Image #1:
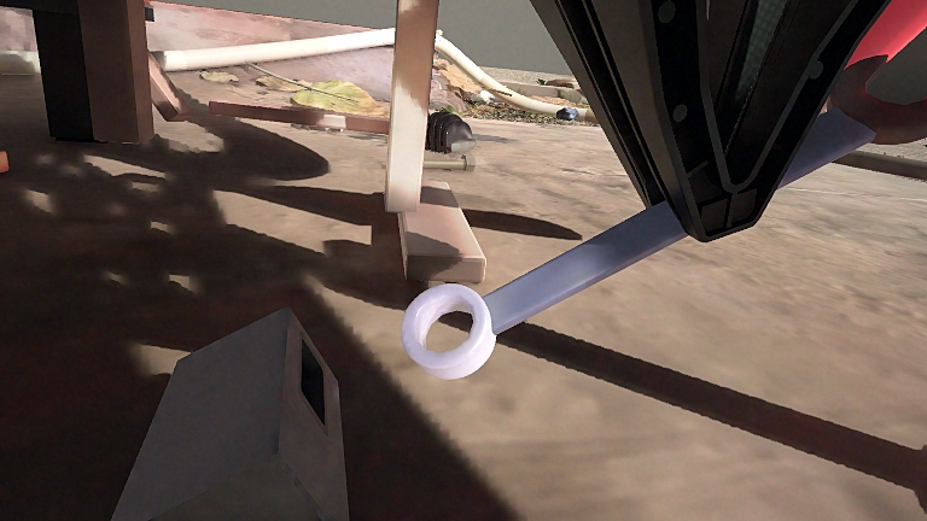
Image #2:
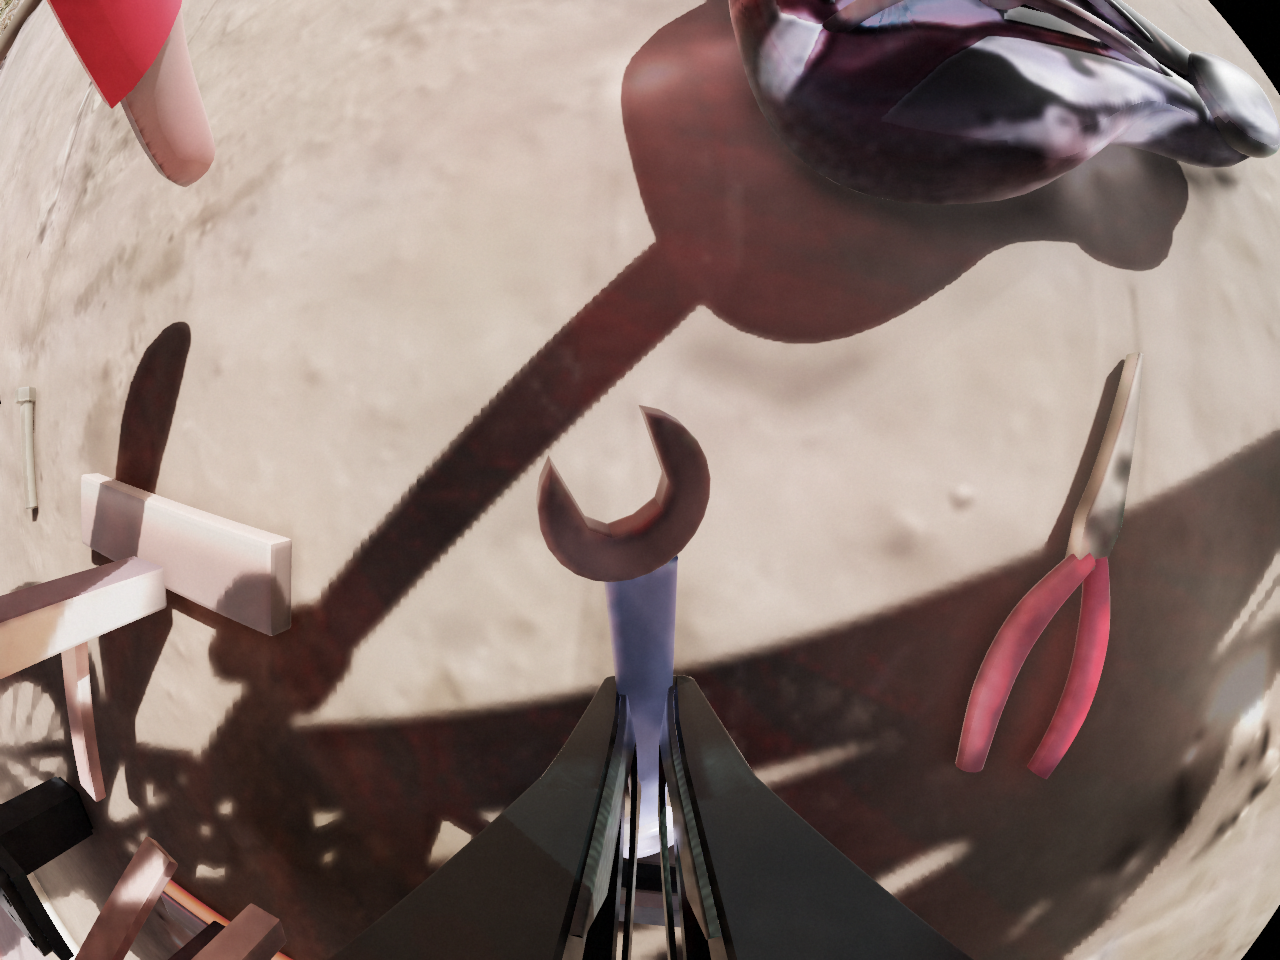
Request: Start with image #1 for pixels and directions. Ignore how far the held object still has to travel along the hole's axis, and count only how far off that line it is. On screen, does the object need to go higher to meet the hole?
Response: Yes

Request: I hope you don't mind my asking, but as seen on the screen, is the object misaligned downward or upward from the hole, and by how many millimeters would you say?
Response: Downward, 4 mm

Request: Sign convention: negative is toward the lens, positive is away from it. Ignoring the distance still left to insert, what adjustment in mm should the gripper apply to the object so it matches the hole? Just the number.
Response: -3
